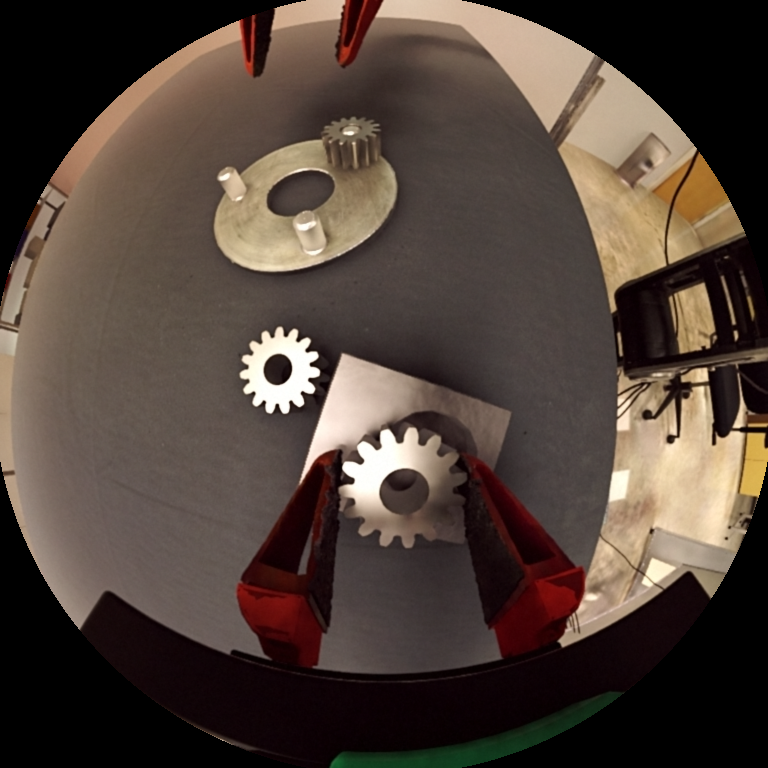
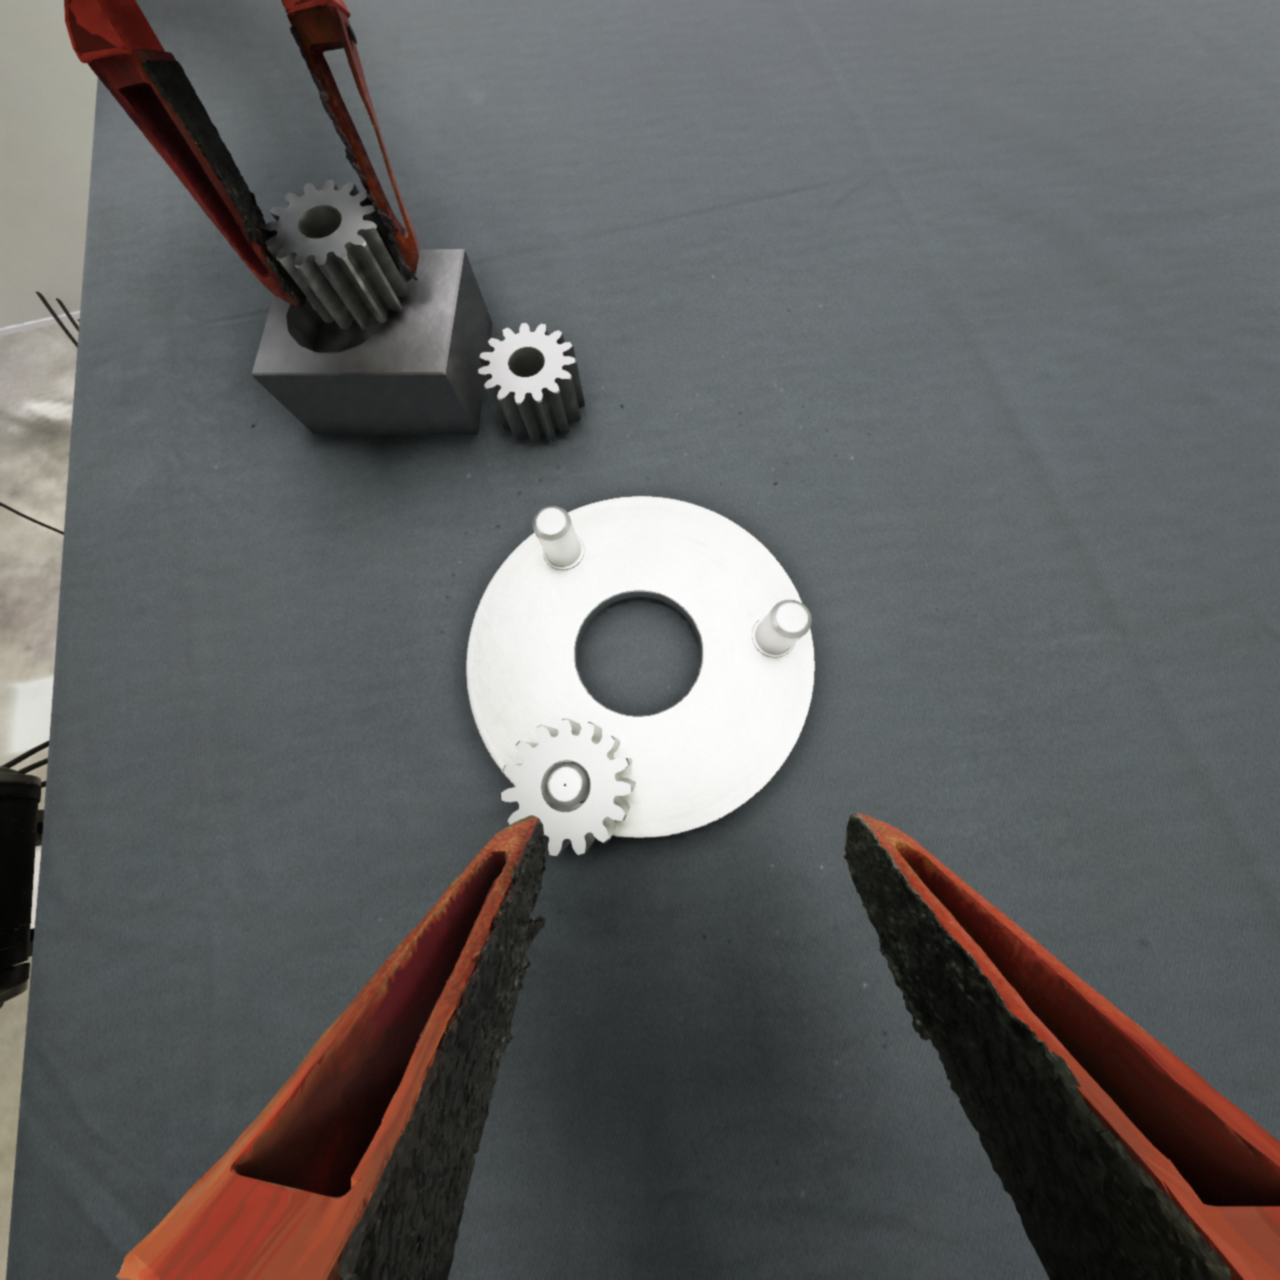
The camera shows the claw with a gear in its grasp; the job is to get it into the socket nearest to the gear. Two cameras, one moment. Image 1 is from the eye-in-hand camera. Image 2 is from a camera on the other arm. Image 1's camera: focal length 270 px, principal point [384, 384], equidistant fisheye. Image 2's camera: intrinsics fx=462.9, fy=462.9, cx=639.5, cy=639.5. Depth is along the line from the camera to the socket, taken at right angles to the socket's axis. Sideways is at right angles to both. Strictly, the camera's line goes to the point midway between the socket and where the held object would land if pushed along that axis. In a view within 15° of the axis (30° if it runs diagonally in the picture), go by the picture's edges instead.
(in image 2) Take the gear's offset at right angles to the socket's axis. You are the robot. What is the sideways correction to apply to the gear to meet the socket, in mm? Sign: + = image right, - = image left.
-13.5 mm

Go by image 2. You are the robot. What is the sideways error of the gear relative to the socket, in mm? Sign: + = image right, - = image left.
+13.5 mm
